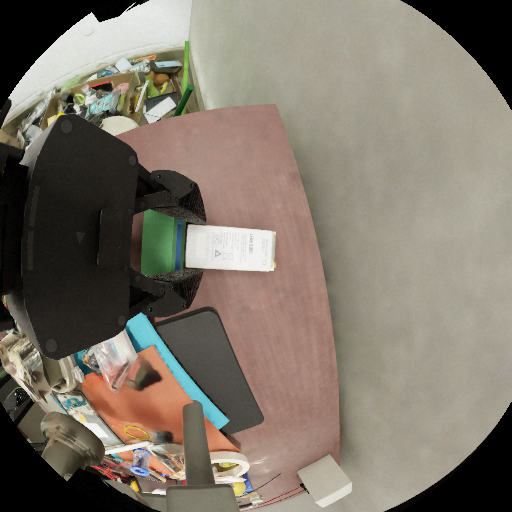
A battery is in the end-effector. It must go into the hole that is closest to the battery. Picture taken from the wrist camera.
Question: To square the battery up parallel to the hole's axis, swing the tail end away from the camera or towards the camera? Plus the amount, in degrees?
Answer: towards, 19 deg
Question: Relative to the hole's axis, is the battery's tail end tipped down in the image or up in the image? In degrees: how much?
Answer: up, 1 deg
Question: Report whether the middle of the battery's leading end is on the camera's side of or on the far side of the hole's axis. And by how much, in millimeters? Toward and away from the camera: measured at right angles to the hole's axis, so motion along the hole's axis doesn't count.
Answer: Hard to tell from this view: probably between 0.0 mm and 10.0 mm to the far side. I'd look again from closer, or from another side.
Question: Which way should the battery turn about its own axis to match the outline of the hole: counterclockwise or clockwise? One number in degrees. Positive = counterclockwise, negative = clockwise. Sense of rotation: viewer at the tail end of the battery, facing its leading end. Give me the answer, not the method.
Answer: +4
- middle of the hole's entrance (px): (178, 248)
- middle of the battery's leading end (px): (186, 245)
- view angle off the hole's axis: 63 deg
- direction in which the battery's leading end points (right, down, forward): [-0.97, -0.06, -0.25]
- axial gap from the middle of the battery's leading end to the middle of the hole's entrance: 5.0 mm
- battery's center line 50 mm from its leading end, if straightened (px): (234, 249)
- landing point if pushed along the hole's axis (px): (181, 245)
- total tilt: 19 deg
